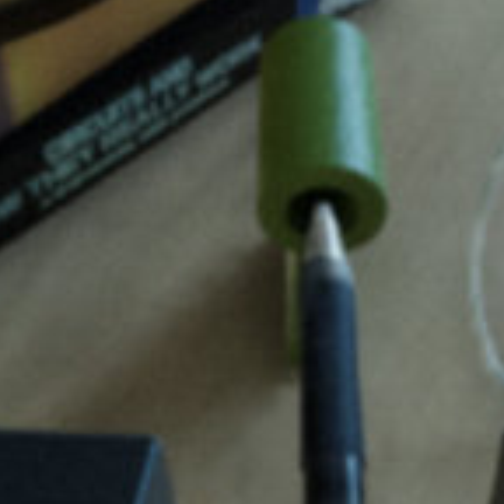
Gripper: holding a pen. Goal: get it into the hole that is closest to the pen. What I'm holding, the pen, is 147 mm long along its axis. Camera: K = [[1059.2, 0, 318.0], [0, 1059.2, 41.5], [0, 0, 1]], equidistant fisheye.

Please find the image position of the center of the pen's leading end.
(322, 207)
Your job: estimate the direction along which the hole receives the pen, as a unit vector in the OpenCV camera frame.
[-0.02, -0.61, 0.80]
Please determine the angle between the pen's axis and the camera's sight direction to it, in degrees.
48 degrees
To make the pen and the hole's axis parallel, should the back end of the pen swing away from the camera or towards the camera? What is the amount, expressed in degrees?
towards, 2 degrees
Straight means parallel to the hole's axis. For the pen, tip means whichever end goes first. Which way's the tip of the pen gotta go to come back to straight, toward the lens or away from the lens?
Away
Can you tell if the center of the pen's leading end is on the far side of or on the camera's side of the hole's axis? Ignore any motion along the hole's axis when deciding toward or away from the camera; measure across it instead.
camera's side
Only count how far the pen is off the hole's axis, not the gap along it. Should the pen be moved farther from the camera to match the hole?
Yes
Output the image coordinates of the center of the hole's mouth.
(322, 213)
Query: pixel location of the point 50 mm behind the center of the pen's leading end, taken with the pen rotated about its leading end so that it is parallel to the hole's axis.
(331, 421)
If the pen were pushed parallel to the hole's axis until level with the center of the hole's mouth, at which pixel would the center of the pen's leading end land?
(321, 180)
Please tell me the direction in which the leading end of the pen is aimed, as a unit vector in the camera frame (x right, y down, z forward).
[-0.01, -0.63, 0.77]
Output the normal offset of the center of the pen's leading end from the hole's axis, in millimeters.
10 mm
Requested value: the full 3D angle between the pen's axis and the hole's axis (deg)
2 degrees
